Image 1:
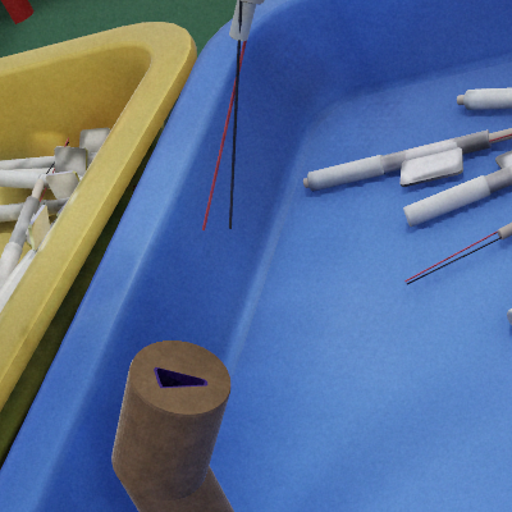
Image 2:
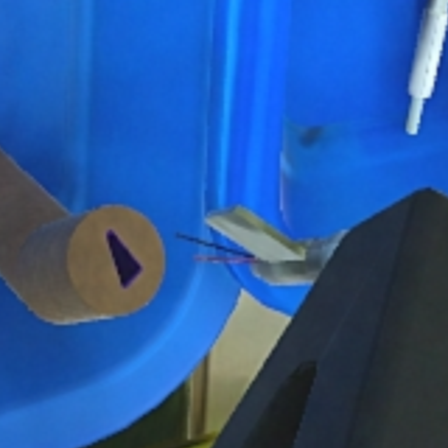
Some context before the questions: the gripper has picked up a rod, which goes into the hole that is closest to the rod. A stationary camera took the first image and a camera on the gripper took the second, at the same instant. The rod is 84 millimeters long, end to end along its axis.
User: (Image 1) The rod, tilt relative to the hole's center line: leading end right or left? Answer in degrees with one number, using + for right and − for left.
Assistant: -1
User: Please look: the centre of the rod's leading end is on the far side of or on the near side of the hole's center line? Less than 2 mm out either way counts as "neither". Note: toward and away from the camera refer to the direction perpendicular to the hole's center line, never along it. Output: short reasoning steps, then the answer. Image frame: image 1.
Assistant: Image 1: leading end at (216, 230), hole at (180, 376)
Image 2: leading end at (184, 246), hole at (117, 259)
Let g be the gap along the axis, d the offset away from image 1's camera, and s the offset to the right in image 1
s ≈ 0.0 mm
In image 1 it looks 21.1 mm out along the axis: 0.71 g + 0.7 d = 21.1
In image 2 it looks 8.8 mm out along the axis: 0.43 g - 0.9 d - 0.11 s = 8.8
Solving: g = 26.8 mm, d = 3.0 mm
=> far side
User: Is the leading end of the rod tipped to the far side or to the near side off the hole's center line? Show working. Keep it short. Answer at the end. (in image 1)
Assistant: If it were straight, the rod would be seen about 52° from end-on
It's seen about 65° from end-on
Its back end leans 65 - 52 = 13° to the far side, so its leading end points to the near side
=> near side
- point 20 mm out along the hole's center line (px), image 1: (204, 279)
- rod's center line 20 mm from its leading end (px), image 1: (251, 95)
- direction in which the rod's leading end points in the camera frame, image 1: [-0.23, 0.79, 0.57]
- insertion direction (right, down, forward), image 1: [-0.19, 0.64, 0.74]
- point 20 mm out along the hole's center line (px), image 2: (179, 244)
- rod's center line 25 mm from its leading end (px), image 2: (243, 237)
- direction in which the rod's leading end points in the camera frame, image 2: [-0.28, 0.26, 0.92]
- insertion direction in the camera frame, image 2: [-0.48, 0.30, 0.83]
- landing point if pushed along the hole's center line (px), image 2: (100, 266)
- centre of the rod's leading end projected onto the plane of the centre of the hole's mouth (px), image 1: (183, 363)
